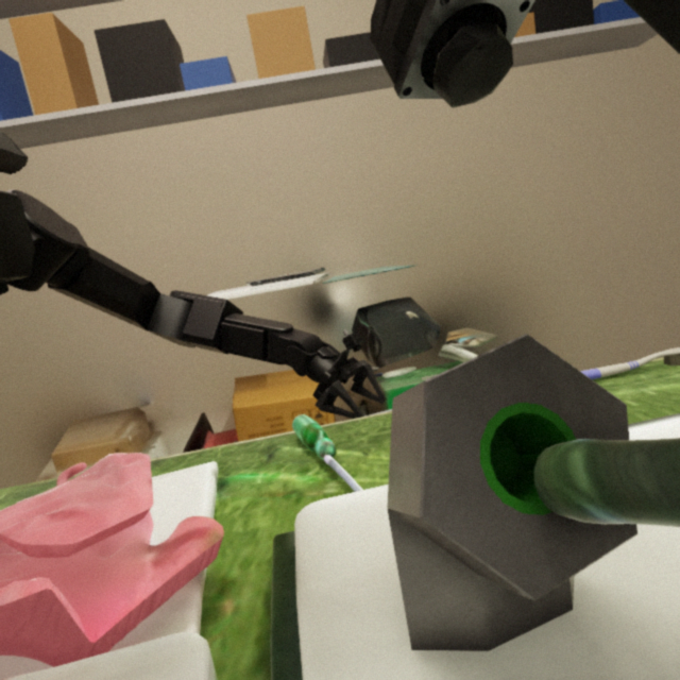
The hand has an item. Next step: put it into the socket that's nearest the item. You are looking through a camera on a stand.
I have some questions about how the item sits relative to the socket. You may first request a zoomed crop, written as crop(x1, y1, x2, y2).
crop(380, 360, 680, 660)
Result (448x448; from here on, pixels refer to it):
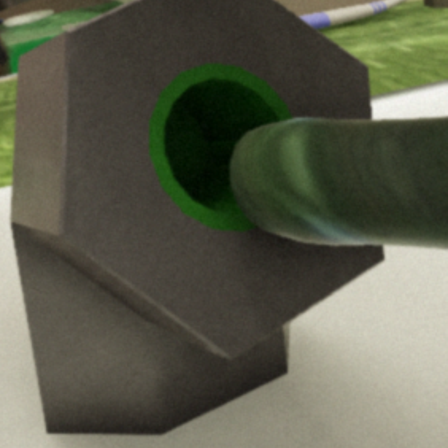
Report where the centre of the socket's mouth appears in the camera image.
(226, 144)
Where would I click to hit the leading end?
(262, 179)
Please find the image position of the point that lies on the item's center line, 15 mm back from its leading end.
(344, 180)
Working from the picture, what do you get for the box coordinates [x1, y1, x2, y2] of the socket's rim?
[164, 79, 287, 213]
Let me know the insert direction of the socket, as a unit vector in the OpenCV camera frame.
[-0.16, 0.26, 0.95]
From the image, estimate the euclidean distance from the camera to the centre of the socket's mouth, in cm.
12.8 cm
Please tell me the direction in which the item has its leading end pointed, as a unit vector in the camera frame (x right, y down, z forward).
[-0.32, 0.26, 0.91]
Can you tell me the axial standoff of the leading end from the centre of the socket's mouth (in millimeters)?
6.7
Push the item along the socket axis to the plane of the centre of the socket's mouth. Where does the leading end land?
(237, 178)
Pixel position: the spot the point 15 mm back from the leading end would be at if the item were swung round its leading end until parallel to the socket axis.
(329, 181)
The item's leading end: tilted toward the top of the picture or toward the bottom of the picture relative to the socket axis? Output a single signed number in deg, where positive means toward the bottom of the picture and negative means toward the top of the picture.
0
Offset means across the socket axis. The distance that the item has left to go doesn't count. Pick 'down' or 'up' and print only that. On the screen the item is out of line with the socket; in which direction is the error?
down
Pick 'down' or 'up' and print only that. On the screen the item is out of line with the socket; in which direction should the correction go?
up
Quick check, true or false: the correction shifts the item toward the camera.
True
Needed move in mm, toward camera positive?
1.3 mm
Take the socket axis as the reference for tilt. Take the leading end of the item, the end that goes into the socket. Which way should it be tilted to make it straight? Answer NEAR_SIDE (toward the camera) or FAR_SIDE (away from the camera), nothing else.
FAR_SIDE
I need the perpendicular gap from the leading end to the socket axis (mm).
5.4
